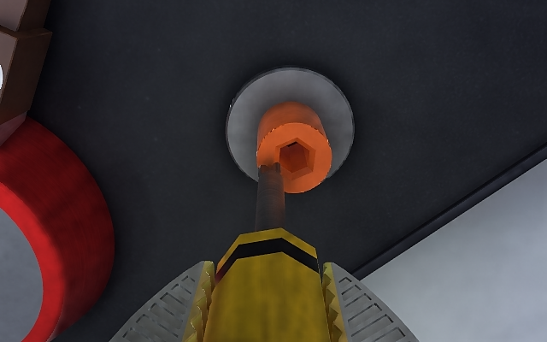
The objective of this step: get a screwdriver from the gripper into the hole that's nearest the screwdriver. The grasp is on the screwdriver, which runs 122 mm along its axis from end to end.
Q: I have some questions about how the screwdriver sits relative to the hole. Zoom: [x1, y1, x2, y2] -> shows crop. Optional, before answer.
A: [240, 110, 380, 250]
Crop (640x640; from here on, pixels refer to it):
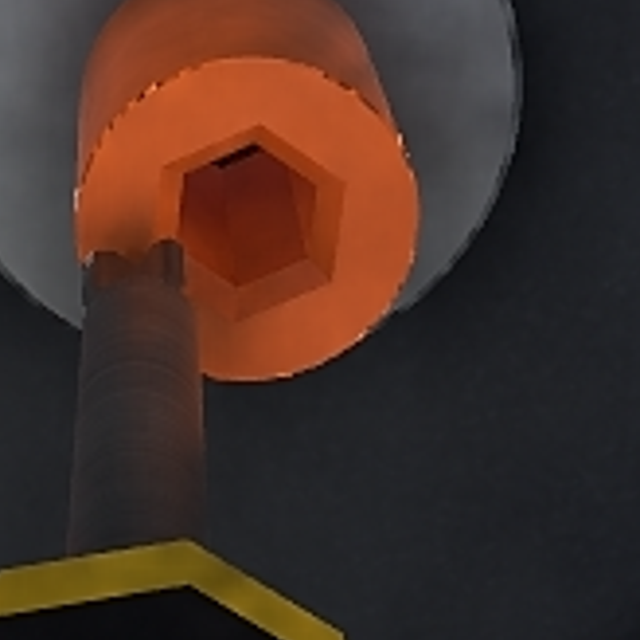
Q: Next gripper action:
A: Shift the screwdriver 9 mm to the right and 4 mm toward the viewer. Then guide it straight in.
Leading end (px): (140, 280)
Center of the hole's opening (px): (247, 225)
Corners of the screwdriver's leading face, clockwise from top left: (86, 246), (177, 230), (194, 314), (104, 330)
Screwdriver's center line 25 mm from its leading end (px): (139, 415)
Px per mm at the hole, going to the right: 12.3
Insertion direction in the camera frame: [-0.02, -0.38, 0.92]
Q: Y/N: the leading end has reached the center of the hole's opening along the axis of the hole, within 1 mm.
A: Yes
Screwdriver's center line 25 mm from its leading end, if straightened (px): (145, 415)
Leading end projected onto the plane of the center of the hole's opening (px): (140, 279)
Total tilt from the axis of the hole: 1 degree
